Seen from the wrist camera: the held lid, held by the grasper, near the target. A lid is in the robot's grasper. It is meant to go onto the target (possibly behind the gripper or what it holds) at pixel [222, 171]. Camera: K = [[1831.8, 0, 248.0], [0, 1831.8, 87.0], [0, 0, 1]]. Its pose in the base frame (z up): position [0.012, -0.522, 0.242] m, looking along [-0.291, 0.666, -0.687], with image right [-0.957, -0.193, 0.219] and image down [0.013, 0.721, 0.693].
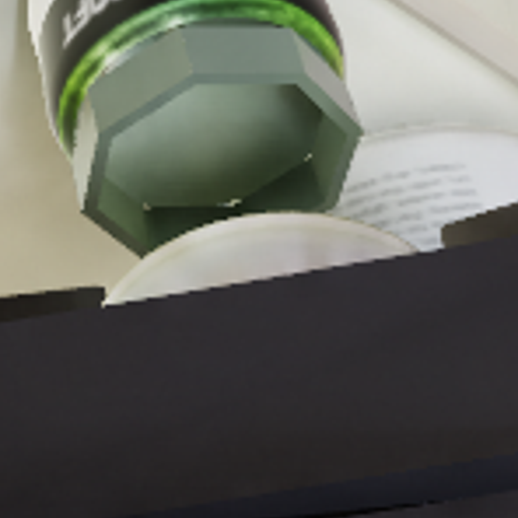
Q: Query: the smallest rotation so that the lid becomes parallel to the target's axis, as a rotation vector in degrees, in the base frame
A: [-5, -10, 0]

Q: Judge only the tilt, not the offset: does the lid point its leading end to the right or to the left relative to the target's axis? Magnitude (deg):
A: Right, 8°

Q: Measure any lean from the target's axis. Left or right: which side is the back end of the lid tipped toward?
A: Left

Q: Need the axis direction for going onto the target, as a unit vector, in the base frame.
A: [0.00, 0.00, -1.00]

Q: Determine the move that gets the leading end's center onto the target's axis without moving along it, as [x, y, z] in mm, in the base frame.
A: [0.2, 0.4, 0.0]

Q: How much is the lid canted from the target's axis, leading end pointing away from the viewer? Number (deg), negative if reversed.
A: 8

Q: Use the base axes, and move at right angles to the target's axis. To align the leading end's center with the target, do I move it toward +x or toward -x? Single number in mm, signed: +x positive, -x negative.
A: 0
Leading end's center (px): [277, 350]
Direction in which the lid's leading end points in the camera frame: [-0.06, -0.62, 0.78]
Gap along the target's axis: 22 mm
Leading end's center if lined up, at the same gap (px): [274, 353]
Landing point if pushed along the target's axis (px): [225, 168]
